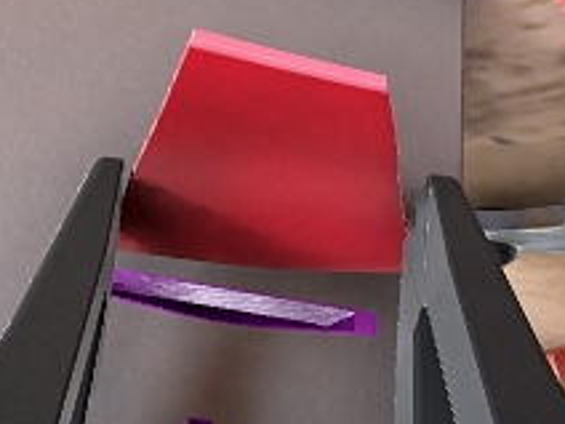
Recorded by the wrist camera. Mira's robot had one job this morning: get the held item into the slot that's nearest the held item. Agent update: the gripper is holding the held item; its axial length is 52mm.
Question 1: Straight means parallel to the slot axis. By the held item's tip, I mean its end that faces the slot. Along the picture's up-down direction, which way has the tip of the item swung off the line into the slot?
Downward
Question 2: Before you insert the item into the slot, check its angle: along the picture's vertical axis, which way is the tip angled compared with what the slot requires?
Down
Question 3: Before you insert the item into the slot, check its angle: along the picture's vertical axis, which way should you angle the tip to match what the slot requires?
Up
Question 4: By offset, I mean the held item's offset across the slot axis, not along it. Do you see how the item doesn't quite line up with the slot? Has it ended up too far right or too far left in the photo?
It's ended up too far right.
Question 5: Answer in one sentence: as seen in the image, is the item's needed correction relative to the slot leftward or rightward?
Its needed correction is leftward.
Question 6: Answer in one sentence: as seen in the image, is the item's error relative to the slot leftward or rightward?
Its error is rightward.
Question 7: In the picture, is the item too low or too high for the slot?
It's too high in the picture.
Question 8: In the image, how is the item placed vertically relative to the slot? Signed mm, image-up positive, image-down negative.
+4 mm
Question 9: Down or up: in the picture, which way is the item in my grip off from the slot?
up
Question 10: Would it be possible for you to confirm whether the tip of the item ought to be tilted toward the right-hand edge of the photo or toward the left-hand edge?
It ought to be tilted toward the left-hand edge.
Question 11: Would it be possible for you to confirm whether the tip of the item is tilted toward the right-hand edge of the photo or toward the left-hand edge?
It is tilted toward the right-hand edge.
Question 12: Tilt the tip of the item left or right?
Left
